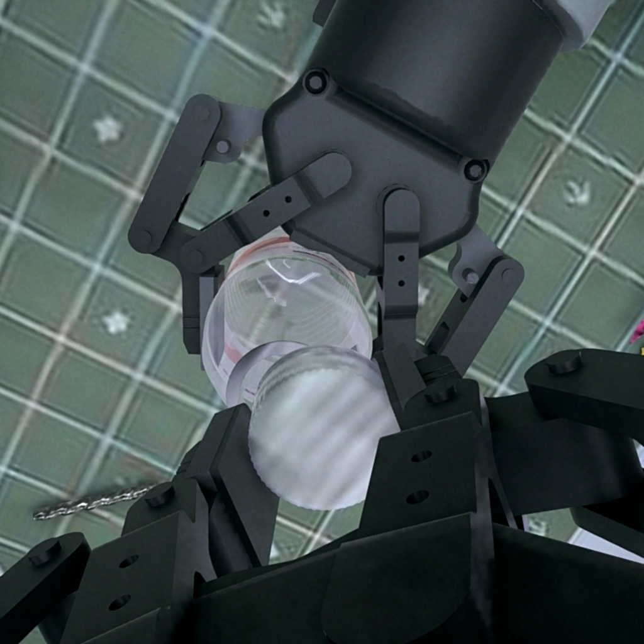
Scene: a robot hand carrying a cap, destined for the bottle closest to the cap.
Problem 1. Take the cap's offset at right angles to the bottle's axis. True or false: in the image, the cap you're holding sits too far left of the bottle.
False

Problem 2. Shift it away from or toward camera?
Away

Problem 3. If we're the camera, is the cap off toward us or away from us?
toward us

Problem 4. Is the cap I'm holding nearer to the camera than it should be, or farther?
It's nearer than it should be.
